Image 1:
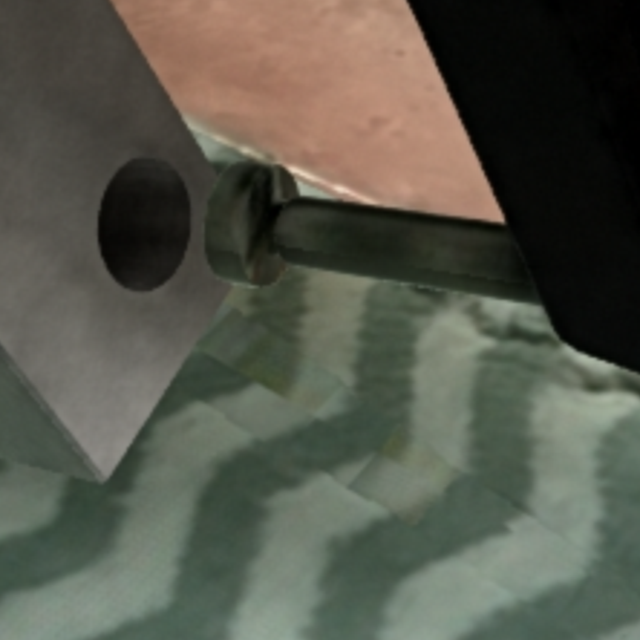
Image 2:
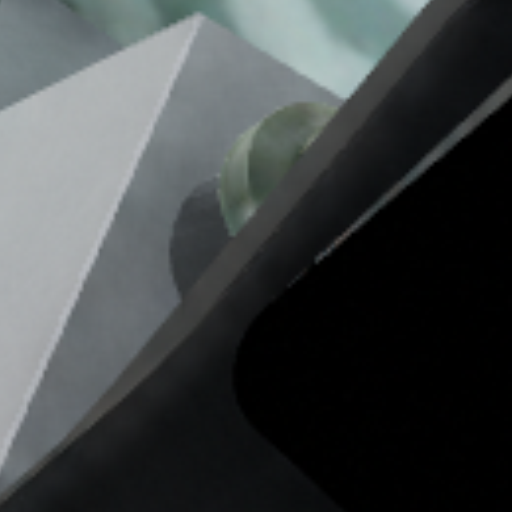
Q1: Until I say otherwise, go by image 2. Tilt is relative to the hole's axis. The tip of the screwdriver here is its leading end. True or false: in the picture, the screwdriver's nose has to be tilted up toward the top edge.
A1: True
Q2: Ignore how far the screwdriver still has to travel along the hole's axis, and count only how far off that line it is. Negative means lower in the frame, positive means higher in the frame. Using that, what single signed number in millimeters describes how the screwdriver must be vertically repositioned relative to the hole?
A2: -2.4 mm
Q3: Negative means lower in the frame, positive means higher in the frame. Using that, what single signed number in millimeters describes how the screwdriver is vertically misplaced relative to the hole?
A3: +2.4 mm
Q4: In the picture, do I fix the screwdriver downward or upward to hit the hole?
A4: Fix it downward in the picture.
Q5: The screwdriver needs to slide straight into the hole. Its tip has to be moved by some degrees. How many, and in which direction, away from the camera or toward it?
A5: 3.1 degrees, away from the camera.
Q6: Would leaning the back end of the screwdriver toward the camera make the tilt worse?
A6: No
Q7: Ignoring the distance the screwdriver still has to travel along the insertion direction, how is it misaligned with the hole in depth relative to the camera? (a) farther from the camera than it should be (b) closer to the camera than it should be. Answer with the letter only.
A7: b
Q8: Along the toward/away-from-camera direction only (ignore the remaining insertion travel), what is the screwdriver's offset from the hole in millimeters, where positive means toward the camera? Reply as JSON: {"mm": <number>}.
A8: {"mm": 0.9}
